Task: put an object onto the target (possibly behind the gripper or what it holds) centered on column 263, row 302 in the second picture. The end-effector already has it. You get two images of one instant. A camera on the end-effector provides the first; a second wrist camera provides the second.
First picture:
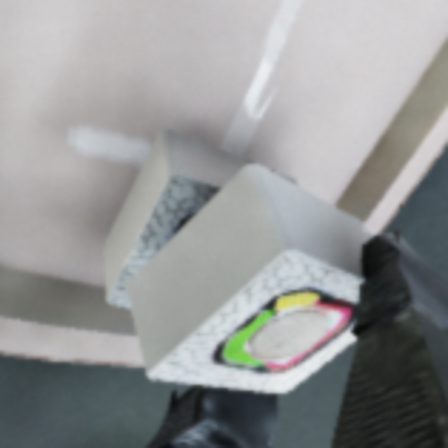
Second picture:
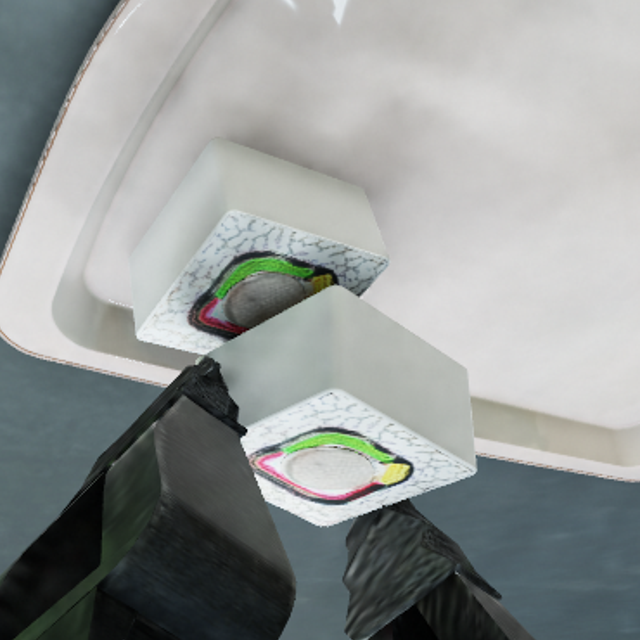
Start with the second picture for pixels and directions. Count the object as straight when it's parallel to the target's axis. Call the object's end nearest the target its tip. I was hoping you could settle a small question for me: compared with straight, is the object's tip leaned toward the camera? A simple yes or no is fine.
Yes
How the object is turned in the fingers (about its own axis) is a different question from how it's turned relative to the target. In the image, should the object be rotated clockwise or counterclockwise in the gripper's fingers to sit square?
counterclockwise
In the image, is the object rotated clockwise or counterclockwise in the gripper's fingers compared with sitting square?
clockwise
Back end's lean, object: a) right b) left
b
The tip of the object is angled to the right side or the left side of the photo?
It is angled to the right side.
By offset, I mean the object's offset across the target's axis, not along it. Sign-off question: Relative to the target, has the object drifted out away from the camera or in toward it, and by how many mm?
Out away from the camera, 8.7 mm
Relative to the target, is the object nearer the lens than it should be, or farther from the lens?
Farther
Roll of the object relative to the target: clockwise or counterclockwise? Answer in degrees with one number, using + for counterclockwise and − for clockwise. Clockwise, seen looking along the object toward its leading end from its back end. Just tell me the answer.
-12
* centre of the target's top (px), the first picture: (216, 264)
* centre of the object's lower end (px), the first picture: (253, 251)
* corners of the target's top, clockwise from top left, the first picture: (171, 171), (323, 225), (250, 336), (102, 306)
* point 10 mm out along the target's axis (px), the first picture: (223, 293)
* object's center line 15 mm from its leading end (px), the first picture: (276, 310)
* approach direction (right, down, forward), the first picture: [-0.33, -0.60, 0.73]
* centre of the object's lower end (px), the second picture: (330, 362)
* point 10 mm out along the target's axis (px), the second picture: (273, 343)
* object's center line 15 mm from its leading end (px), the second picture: (329, 435)
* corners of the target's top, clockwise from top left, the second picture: (229, 209), (396, 262), (291, 378), (132, 342)
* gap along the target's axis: 0.0110 m
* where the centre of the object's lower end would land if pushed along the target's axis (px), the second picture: (317, 317)
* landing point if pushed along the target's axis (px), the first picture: (242, 221)
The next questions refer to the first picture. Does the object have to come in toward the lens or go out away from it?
out
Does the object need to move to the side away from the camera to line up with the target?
Yes
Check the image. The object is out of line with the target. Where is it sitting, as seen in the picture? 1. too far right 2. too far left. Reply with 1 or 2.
1
